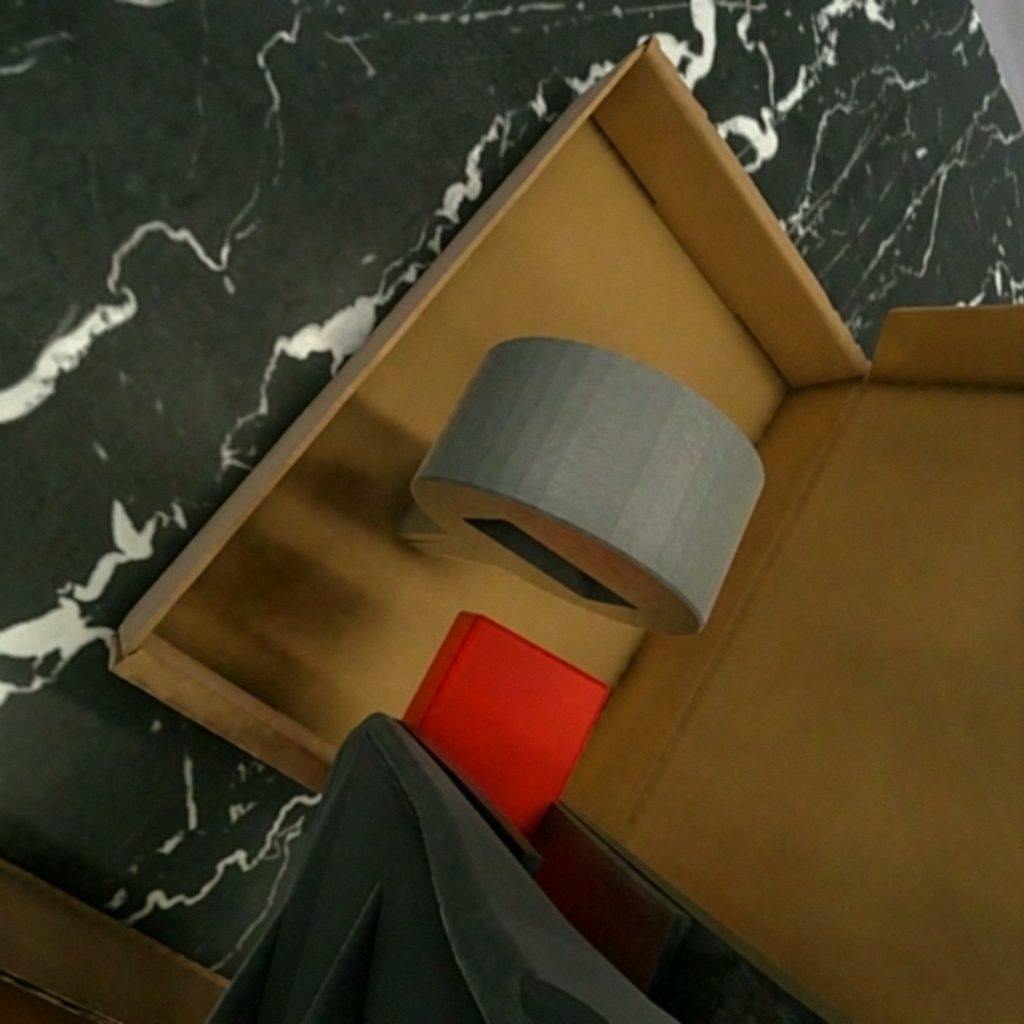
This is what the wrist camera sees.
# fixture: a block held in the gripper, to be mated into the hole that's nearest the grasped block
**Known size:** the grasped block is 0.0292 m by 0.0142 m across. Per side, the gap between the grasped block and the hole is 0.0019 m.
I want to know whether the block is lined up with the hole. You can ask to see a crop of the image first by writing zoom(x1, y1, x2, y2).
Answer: zoom(300, 430, 690, 820)
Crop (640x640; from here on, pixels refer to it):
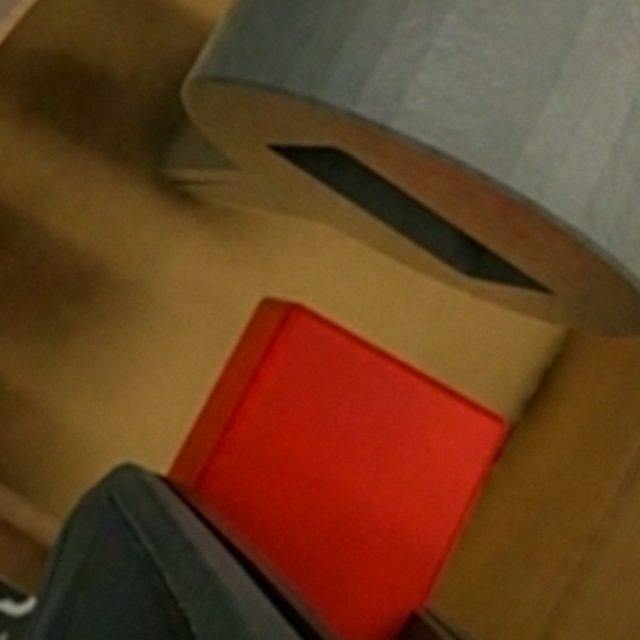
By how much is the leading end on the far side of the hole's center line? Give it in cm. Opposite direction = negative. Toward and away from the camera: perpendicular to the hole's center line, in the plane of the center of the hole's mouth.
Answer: 0.64
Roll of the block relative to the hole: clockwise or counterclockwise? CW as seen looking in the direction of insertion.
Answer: Counterclockwise
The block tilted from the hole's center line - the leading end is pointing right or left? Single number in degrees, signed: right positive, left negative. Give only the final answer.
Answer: 1
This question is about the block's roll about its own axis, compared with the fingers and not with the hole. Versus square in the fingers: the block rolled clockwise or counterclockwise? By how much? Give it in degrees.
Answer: 12° counterclockwise
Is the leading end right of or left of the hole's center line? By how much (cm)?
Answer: 0.42 cm right
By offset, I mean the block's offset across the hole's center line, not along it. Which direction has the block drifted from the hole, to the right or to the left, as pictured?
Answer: It has drifted to the right.
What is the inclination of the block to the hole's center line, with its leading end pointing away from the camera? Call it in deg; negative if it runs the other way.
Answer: -1
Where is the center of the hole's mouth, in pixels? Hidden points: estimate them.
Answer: (409, 219)
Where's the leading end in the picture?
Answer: (385, 355)
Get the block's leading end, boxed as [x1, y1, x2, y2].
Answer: [261, 291, 515, 422]
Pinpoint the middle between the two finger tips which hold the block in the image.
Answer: (315, 513)
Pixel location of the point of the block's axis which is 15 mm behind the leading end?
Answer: (324, 477)
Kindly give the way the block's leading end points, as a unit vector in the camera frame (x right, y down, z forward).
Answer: [0.46, -0.86, 0.23]
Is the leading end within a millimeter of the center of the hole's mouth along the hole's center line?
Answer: No
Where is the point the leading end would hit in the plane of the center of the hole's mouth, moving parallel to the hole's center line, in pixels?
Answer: (438, 246)
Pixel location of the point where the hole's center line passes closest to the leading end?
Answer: (353, 333)
